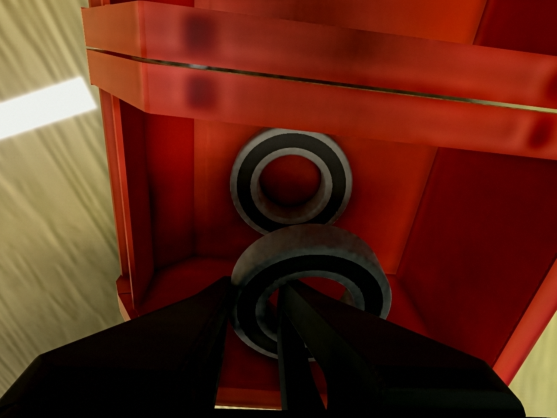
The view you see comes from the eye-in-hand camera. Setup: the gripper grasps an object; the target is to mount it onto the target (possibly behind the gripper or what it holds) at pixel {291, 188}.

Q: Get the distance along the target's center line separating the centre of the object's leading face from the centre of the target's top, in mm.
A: 38

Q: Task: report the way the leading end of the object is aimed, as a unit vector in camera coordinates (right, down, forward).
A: [-0.04, -0.50, 0.86]

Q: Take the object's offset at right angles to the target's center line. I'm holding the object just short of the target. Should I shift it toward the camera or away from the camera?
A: I should shift it toward the camera.

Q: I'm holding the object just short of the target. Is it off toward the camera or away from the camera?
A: It's off away from the camera.

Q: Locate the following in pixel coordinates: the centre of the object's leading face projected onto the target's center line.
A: (296, 228)

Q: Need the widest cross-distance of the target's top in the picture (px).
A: 124

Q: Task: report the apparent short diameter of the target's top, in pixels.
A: 114

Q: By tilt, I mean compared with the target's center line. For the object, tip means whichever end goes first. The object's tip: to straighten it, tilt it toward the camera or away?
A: Away, by 5°.

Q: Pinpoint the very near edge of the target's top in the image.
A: (282, 125)

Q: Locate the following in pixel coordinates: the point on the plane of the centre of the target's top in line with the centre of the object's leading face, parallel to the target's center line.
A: (298, 234)

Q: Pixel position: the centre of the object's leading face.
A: (305, 284)
